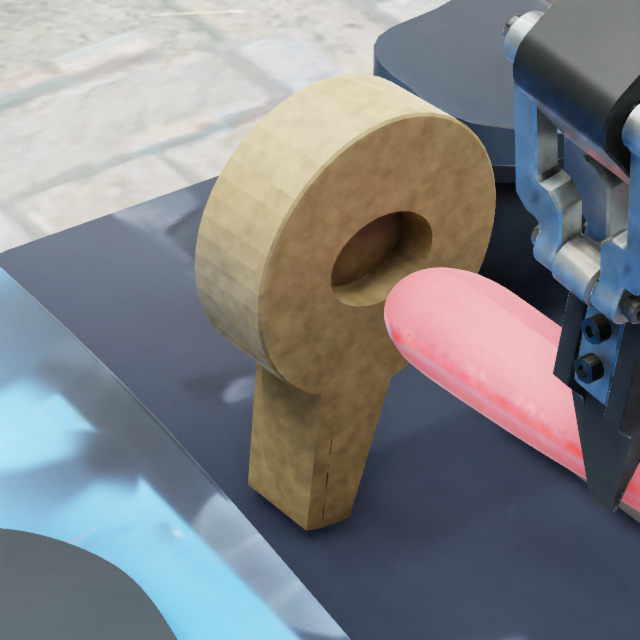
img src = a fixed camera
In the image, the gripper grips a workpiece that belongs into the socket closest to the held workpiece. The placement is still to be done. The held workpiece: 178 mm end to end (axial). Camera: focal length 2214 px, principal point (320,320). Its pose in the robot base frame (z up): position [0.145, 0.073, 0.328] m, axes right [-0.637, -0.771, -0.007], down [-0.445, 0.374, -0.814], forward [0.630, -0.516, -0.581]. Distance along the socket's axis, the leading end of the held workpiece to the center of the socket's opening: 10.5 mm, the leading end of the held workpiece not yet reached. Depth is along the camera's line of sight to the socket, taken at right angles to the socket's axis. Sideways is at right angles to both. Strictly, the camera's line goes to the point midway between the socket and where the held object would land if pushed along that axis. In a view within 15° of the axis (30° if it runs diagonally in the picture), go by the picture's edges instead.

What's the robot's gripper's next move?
Move the workpiece 3.4 mm up in the image and 3.3 mm towards the camera. Then guide it straight in.
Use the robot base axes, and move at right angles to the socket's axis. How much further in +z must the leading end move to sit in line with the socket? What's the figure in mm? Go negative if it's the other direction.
4.7
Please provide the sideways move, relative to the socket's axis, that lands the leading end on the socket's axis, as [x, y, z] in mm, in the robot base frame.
[0.0, -0.1, 4.7]
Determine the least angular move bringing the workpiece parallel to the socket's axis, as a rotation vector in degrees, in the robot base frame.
[0, -2, 1]
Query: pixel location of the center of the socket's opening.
(382,259)
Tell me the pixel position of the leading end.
(411,295)
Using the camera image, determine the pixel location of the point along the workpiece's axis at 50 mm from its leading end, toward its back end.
(561,388)
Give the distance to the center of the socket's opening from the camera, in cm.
52.2 cm
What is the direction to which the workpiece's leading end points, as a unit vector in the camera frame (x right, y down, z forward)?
[-0.63, -0.42, 0.66]
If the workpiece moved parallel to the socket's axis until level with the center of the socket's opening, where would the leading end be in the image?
(381,275)
